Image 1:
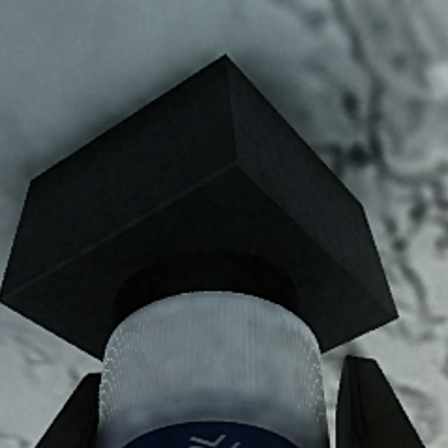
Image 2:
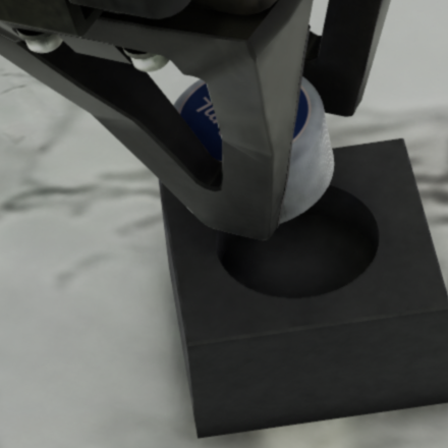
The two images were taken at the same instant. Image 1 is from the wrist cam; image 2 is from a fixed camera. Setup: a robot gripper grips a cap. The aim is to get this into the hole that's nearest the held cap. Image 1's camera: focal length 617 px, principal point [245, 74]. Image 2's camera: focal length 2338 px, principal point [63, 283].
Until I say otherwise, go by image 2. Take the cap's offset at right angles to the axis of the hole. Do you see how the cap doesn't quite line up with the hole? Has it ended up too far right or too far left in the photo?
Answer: It's ended up too far left.

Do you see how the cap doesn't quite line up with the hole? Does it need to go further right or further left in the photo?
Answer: It needs to go further right.

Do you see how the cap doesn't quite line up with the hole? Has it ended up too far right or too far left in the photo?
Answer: It's ended up too far left.

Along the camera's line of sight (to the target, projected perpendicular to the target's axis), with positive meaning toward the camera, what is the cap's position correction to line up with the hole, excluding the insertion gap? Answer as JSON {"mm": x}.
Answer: {"mm": 4.8}

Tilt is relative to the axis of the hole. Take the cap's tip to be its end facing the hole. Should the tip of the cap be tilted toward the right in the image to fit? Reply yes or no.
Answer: no

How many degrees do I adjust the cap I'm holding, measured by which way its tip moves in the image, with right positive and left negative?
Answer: -5°

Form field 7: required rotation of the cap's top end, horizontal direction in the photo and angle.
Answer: Right, 5°
